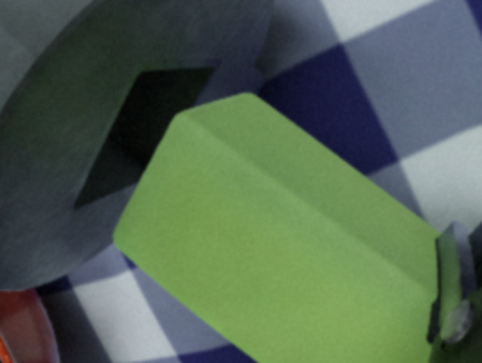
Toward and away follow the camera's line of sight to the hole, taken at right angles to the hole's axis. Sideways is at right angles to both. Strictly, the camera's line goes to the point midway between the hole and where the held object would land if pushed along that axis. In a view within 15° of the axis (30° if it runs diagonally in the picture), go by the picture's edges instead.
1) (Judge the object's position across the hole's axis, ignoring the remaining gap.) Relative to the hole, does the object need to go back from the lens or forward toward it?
Back from the lens, 5.4 mm.
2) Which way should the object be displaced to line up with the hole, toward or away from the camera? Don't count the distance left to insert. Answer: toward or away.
away
